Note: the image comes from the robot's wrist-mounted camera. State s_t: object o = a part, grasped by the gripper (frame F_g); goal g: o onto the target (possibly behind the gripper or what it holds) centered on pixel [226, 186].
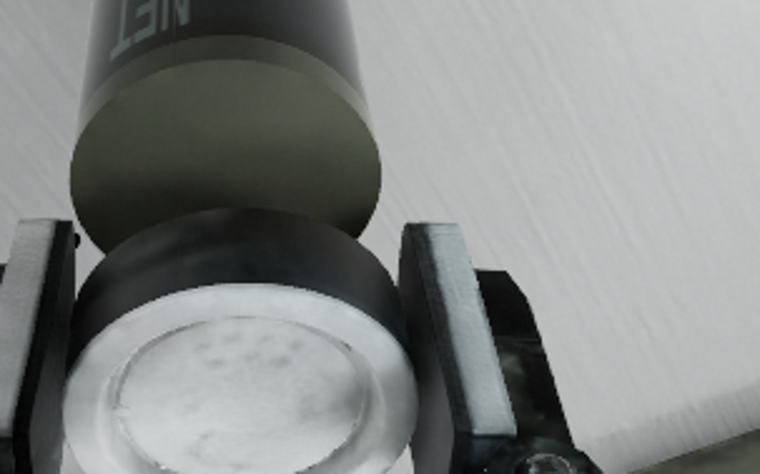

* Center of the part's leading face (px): [238, 333]
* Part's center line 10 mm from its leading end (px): [240, 399]
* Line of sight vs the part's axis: 47 deg
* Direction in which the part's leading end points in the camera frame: [-0.06, -0.54, 0.84]
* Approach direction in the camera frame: [-0.06, -0.55, 0.83]
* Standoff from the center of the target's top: 17 mm
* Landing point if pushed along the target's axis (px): [236, 234]
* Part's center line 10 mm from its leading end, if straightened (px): [240, 400]

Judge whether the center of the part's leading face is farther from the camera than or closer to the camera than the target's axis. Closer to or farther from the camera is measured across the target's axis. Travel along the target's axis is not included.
Farther

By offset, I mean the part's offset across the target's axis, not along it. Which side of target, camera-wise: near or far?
Far.
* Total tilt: 1 deg
